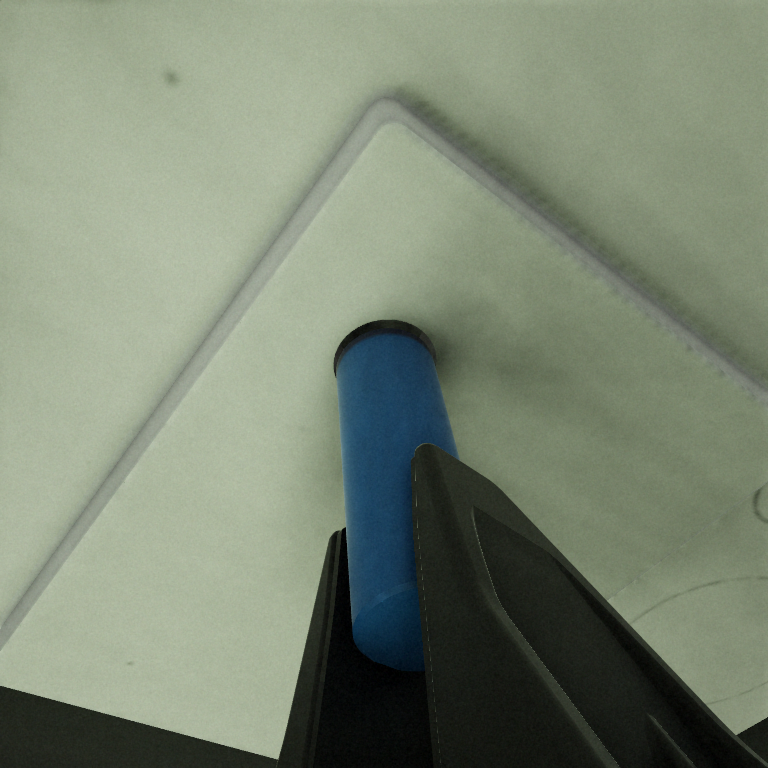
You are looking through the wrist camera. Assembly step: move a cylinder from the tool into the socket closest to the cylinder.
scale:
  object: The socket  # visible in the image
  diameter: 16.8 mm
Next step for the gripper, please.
It's lined up and straight, so slide it straight in.
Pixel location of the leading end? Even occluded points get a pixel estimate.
[385, 368]
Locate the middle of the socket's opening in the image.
[385, 364]
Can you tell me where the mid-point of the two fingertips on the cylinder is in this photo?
[417, 508]
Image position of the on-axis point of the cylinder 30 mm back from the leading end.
[407, 498]
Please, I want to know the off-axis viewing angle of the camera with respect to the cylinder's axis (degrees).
34.9 degrees
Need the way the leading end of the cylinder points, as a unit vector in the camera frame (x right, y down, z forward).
[-0.10, -0.58, 0.81]
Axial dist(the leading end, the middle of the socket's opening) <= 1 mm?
Yes
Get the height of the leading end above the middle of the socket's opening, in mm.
0 mm
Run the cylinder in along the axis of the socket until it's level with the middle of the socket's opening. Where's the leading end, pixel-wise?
[384, 367]
